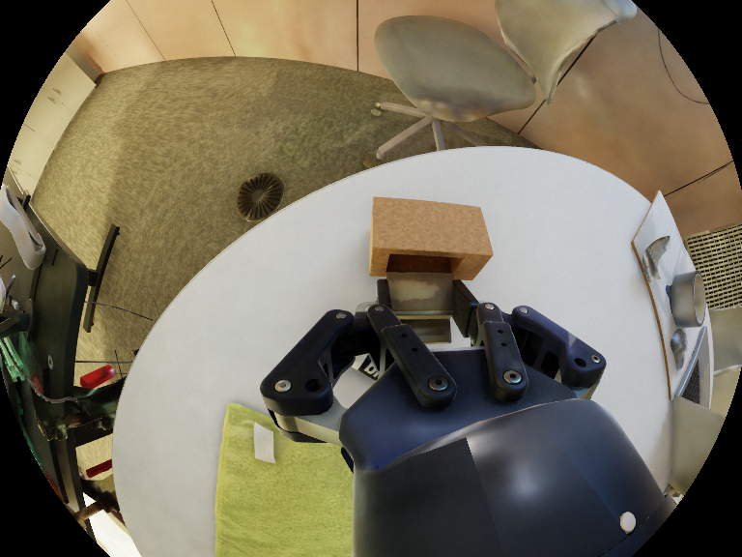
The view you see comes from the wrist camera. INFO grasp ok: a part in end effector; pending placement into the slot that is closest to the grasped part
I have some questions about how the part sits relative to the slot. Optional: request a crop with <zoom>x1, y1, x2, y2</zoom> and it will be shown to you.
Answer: <zoom>330, 250, 470, 390</zoom>
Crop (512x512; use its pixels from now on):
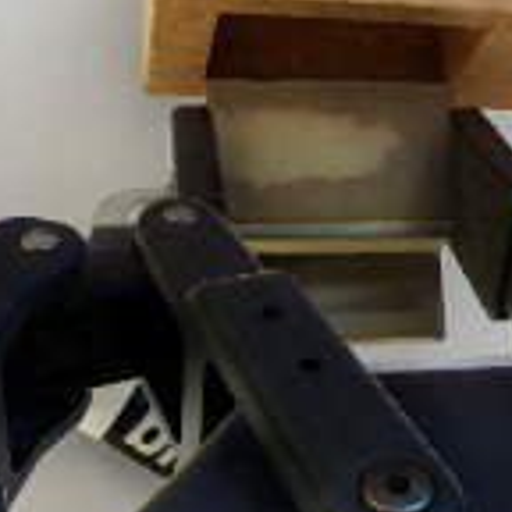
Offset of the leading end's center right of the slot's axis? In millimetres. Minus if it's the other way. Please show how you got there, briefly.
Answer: Leading end at (322, 100), slot at (343, 54)
Gap along the axis ≈ 3.5 mm
Pushed straight in, it lands at (321, 82)
Its miss has a component of 24.5 px left
Scale that way ≈ 5.7 px/mm
Offset = 24.5 / 5.7 = 4.3 mm
=> -4.3
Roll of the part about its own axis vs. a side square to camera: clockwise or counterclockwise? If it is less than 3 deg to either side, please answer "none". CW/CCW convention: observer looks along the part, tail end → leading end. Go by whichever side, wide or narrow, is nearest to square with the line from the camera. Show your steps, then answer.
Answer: Across its leading end, its midline runs from (202, 98) to (436, 101)
Square to the camera, that would run from (202, 109) to (442, 90)
So it's rolled about 13° clockwise
=> Clockwise
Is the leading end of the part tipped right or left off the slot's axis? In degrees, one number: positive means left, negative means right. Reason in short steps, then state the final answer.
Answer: Leading end at (322, 100)
30 mm back along its center line: (333, 265)
If it were straight, that would be at (332, 261)
The difference has a component of 0.2 px right
At about 6.0 px/mm, that's 0.2 / 6.0 = 0.0 mm
Its tail end leans asin(0.0 / 30) = 0° that way
=> 0
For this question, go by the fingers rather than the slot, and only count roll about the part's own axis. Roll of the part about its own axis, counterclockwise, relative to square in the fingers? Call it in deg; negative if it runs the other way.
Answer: -1
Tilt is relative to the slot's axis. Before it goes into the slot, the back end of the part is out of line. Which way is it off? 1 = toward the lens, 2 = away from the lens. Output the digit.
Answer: 2
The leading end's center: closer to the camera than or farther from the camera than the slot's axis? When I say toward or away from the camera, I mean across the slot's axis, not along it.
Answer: Farther
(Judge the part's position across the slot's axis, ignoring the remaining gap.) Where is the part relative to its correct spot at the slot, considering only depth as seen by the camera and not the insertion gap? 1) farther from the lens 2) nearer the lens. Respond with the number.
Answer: 1
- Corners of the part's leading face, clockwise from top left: (207, 75), (454, 79), (421, 121), (197, 118)
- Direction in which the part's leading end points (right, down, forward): [0.00, -0.92, 0.38]
